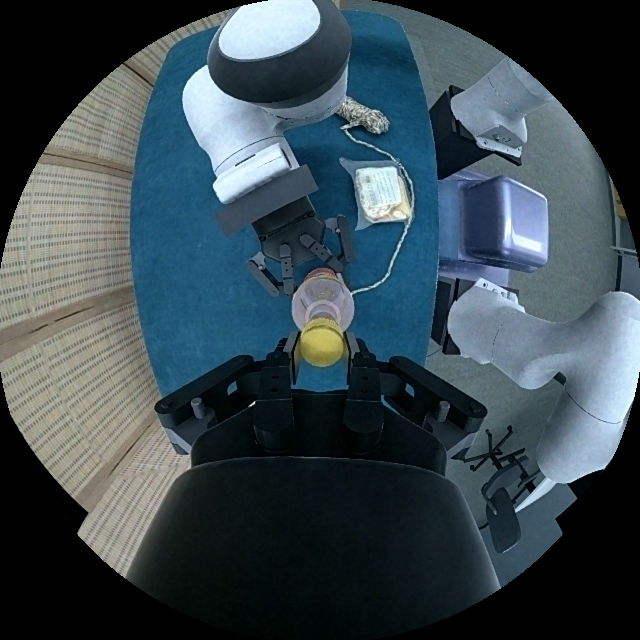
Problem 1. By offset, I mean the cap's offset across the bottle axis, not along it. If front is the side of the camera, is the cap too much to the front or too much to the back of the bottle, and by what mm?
Too much to the back, 2.3 mm.

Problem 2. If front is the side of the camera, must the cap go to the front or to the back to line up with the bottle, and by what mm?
To the front, 2.3 mm.

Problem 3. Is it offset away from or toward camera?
Away
